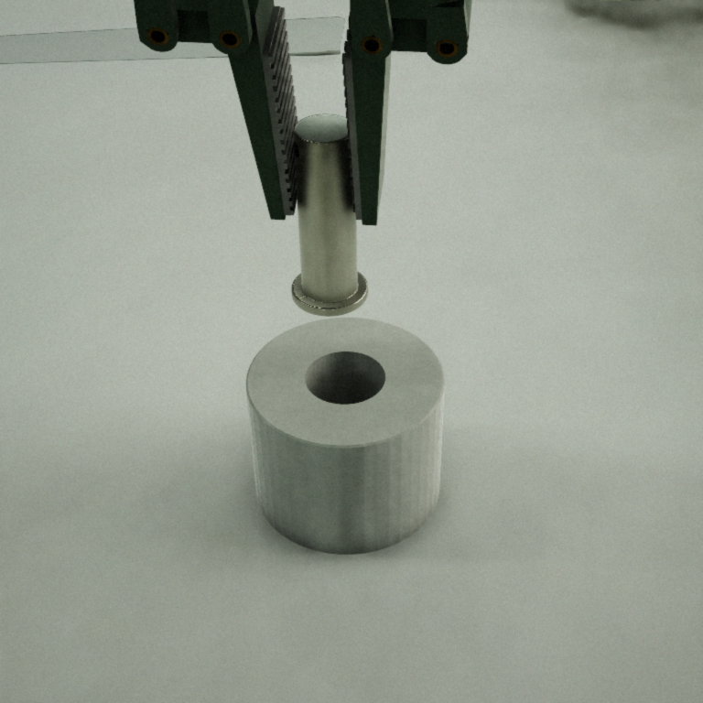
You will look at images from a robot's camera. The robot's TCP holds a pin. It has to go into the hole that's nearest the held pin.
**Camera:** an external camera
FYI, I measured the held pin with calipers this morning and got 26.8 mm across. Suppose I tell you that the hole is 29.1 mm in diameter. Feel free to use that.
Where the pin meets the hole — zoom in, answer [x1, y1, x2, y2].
[110, 30, 530, 450]
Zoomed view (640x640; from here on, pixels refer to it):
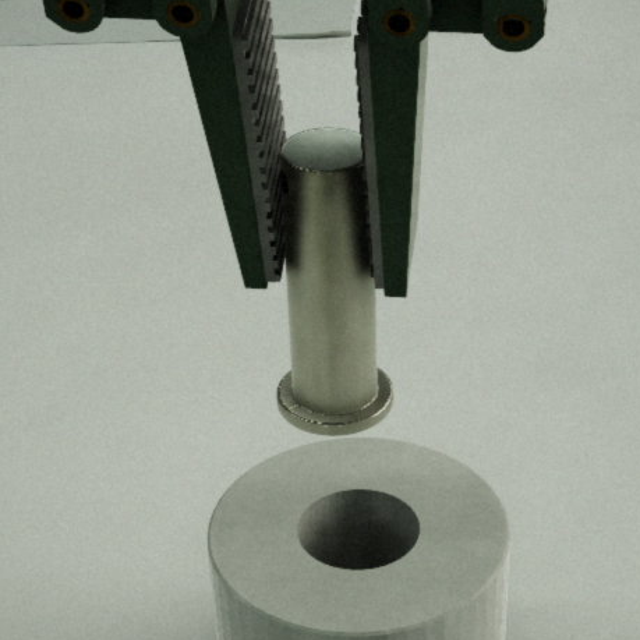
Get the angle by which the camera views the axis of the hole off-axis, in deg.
49.2
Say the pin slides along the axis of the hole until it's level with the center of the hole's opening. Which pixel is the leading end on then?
(338, 500)
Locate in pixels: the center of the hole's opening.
(358, 528)
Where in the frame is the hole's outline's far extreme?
(357, 489)
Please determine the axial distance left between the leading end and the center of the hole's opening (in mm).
30
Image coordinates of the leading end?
(335, 401)
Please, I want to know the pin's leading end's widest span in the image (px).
116
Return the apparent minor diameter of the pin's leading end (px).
69
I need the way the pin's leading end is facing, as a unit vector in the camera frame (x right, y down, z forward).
[0.02, 0.77, 0.64]
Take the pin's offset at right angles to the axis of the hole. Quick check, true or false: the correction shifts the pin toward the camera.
True
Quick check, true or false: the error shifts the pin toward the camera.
False
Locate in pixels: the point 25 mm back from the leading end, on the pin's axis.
(332, 310)
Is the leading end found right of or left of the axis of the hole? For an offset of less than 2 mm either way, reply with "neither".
left
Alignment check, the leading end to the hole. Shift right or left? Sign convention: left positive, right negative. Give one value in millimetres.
-5
